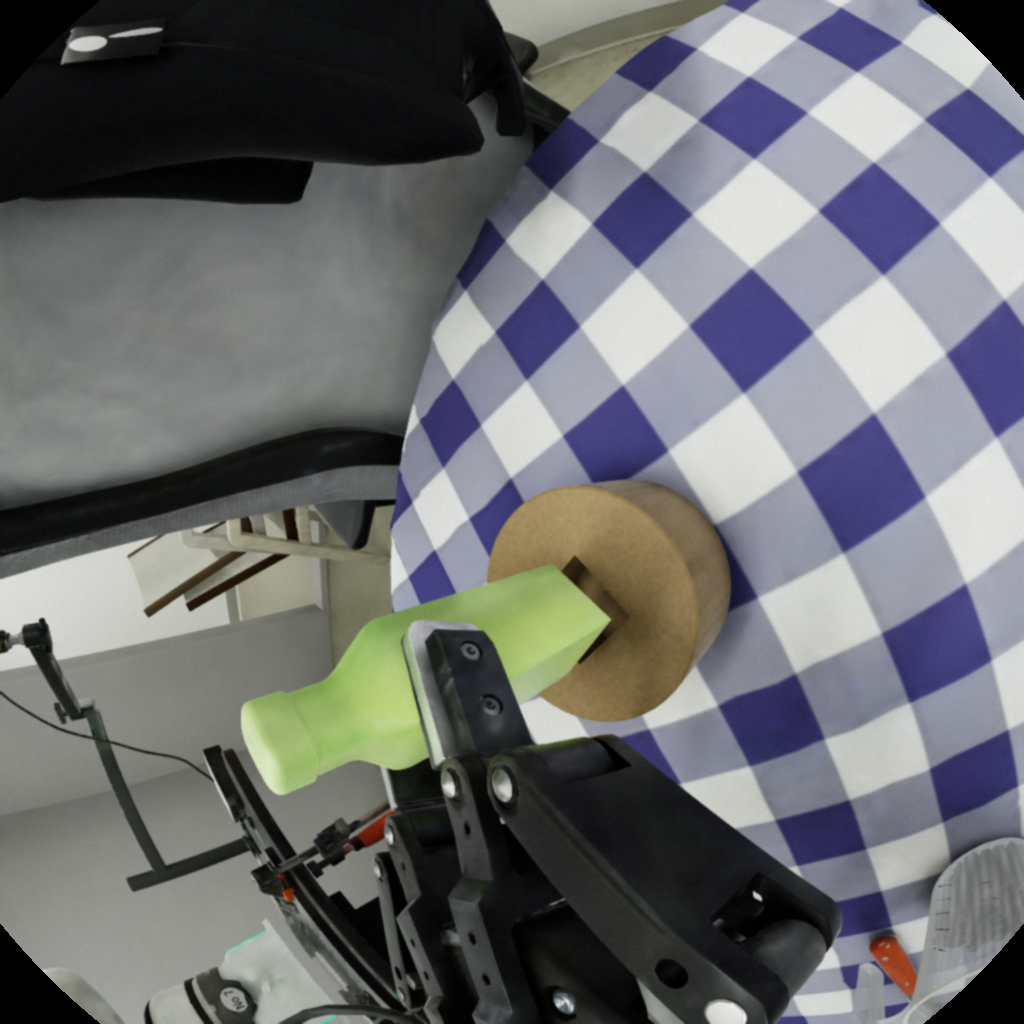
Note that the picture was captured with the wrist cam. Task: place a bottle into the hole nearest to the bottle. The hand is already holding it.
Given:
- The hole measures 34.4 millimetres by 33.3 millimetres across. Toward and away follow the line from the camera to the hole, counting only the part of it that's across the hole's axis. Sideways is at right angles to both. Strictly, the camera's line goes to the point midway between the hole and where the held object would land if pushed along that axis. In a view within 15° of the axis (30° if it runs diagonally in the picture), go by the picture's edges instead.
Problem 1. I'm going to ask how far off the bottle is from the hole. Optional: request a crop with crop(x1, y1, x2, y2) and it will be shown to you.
crop(280, 320, 700, 740)
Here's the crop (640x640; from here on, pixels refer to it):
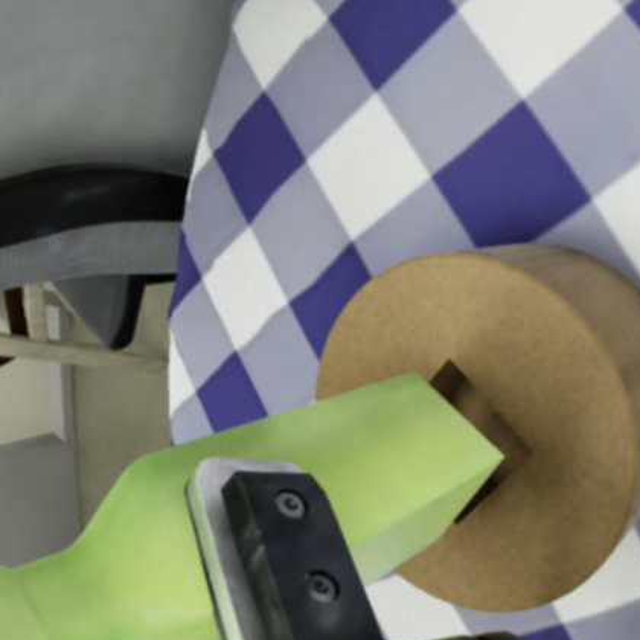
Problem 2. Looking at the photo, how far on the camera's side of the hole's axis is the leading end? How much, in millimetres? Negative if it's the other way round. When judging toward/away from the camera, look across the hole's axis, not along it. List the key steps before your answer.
Leading end at (432, 454), hole at (453, 444)
Gap along the axis ≈ 13.2 mm
Pushed straight in, it lands at (459, 440)
Its miss has a component of 7.4 px towards the camera
Scale that way ≈ 3.0 px/mm
Offset = 7.4 / 3.0 = 2.5 mm
Answer: 2.5
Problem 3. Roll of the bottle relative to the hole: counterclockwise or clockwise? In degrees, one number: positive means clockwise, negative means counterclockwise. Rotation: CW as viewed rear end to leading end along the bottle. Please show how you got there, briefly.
Across its leading end, its midline runs from (392, 414) to (474, 496)
Matched to the hole, that would run from (395, 410) to (470, 499)
So it's rolled about 6° counterclockwise
Answer: -6
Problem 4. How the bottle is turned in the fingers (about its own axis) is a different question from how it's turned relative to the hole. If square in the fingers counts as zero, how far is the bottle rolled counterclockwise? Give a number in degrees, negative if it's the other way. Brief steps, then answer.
Across its leading end, its midline runs from (392, 414) to (474, 496)
Square in the fingers, that would run from (394, 412) to (472, 498)
So it's rolled about 3° counterclockwise
Answer: 3
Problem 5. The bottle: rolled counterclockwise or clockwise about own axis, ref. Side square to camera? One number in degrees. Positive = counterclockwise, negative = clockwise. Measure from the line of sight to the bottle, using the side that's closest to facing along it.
21
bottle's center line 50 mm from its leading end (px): (293, 525)
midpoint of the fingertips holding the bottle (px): (213, 519)
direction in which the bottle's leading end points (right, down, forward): [0.64, -0.11, 0.76]
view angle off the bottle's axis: 38°
